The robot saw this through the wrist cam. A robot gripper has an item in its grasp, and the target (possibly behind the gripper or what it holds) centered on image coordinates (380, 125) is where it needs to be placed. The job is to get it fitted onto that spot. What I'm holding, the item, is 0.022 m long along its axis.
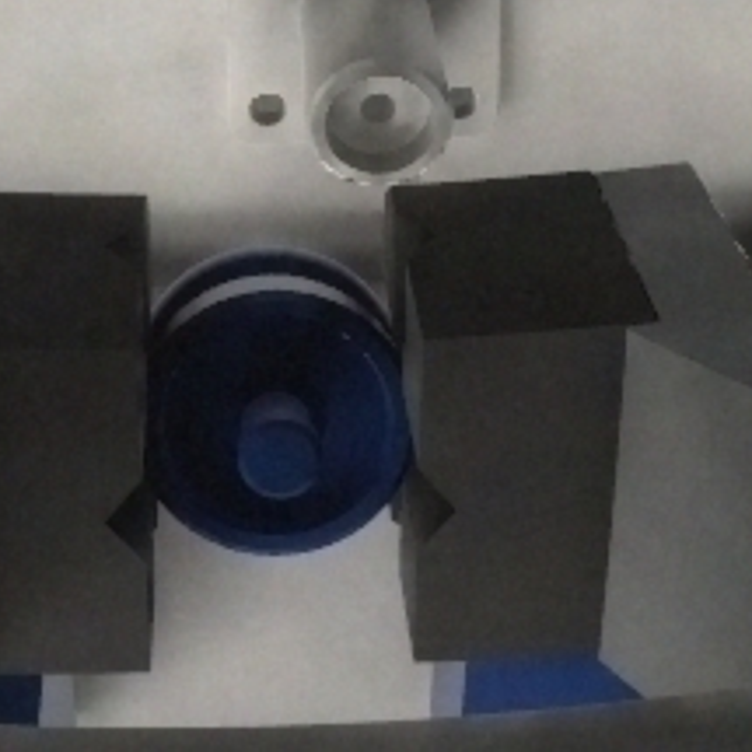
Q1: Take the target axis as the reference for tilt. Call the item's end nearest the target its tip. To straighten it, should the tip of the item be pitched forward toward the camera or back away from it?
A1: The tip should be pitched forward toward the camera.
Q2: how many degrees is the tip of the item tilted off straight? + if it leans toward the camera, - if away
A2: -24°
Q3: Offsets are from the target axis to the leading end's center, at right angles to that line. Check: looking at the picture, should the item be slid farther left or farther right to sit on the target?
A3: Farther right
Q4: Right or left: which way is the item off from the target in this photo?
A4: It's off to the left.
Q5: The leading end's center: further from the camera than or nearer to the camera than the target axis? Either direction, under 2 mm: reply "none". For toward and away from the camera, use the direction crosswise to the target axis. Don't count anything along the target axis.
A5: Further
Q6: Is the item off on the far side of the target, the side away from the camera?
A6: Yes
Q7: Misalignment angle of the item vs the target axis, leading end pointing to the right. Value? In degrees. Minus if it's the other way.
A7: -3
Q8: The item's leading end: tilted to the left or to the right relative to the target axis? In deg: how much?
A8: Left, 3 degrees
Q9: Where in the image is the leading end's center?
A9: (268, 370)
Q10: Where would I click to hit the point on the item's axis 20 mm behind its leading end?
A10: (279, 452)
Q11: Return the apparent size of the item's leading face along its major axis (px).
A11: 266 px
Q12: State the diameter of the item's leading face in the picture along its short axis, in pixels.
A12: 248 px
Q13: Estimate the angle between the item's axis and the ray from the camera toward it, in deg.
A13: 10 degrees
